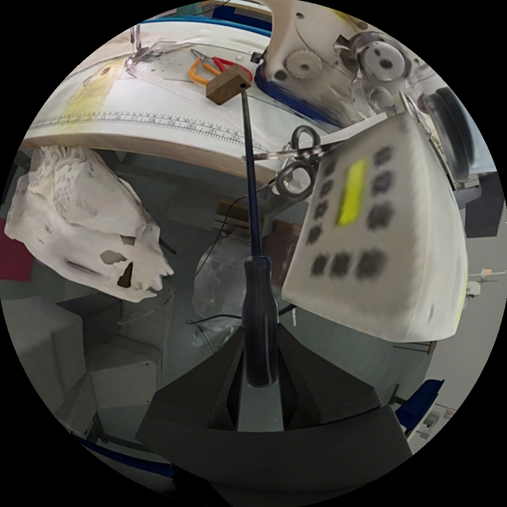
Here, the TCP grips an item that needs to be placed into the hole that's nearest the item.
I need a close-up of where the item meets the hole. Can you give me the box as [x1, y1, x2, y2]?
[190, 40, 290, 140]
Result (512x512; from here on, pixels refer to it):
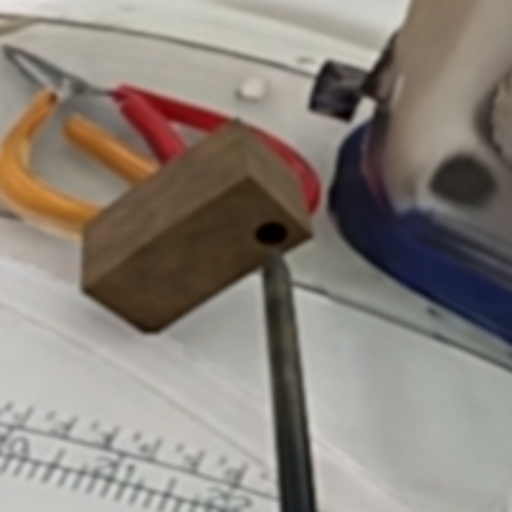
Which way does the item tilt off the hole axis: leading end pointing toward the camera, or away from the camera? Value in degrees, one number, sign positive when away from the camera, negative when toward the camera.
+6
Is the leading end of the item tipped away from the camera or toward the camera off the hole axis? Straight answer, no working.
away
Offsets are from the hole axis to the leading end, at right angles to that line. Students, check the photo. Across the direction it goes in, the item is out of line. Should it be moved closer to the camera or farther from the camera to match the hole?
Closer
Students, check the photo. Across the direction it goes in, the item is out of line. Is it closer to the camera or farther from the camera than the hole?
Farther
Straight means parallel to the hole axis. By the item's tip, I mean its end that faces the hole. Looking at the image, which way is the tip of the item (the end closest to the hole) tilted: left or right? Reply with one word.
right
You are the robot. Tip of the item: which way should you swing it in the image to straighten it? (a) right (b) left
b
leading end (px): [274, 251]
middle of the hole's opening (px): [271, 233]
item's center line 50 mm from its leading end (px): [281, 366]
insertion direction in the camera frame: [-0.13, -0.99, 0.05]
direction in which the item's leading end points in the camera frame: [-0.06, -0.99, 0.15]
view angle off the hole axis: 33 degrees
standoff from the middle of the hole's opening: 3 mm
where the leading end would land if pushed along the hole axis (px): [272, 245]
